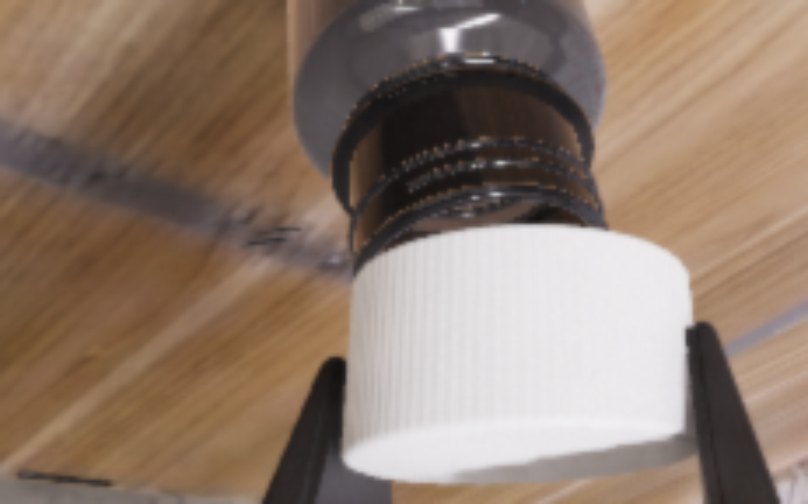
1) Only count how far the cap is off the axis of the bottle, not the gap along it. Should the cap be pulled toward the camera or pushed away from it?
pushed
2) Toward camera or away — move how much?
8.5 mm away from the camera.
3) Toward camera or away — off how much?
8.5 mm toward the camera.
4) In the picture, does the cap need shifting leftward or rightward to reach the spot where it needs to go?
It needs shifting leftward.
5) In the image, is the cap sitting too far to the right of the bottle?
Yes
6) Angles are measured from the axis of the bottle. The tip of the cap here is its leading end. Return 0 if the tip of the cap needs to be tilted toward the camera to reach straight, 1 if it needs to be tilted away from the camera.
1
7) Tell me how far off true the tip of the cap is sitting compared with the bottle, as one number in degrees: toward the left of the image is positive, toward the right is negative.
-10°
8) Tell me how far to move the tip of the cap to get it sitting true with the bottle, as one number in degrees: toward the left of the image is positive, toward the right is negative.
10°
